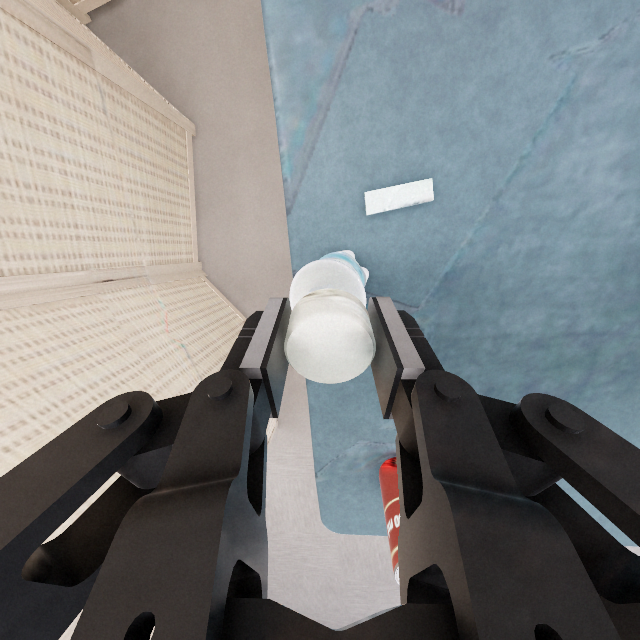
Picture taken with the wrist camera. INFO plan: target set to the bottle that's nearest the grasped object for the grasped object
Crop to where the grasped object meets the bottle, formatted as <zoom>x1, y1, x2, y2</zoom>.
<zoom>250, 220, 400, 370</zoom>
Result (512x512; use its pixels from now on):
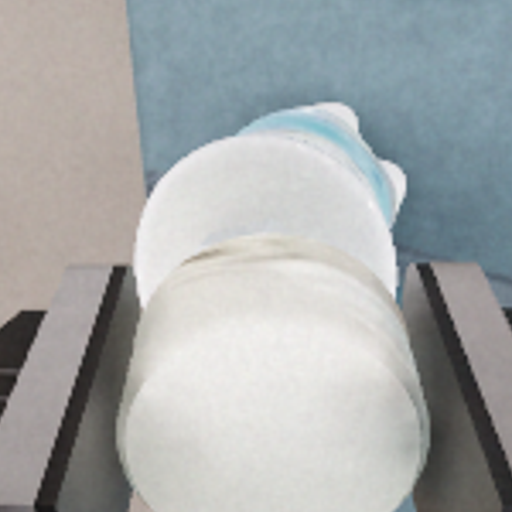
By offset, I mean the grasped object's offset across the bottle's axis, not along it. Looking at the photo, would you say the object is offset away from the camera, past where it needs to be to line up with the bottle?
No
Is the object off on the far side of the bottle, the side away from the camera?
No
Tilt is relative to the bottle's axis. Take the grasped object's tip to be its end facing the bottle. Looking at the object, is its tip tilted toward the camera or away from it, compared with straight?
toward
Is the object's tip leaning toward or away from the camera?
It's leaning toward the camera.
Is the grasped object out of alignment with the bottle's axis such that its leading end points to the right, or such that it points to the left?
Left
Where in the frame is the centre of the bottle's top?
[250, 318]
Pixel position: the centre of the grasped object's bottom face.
[270, 360]
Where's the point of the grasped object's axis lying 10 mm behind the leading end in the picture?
[271, 410]
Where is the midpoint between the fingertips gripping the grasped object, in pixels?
[271, 363]
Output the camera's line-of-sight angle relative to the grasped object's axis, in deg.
32
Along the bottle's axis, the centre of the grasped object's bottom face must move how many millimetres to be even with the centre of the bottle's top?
25.7 mm
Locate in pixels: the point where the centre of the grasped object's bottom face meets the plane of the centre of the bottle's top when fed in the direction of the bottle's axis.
[282, 304]
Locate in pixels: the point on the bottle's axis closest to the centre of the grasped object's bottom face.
[230, 377]
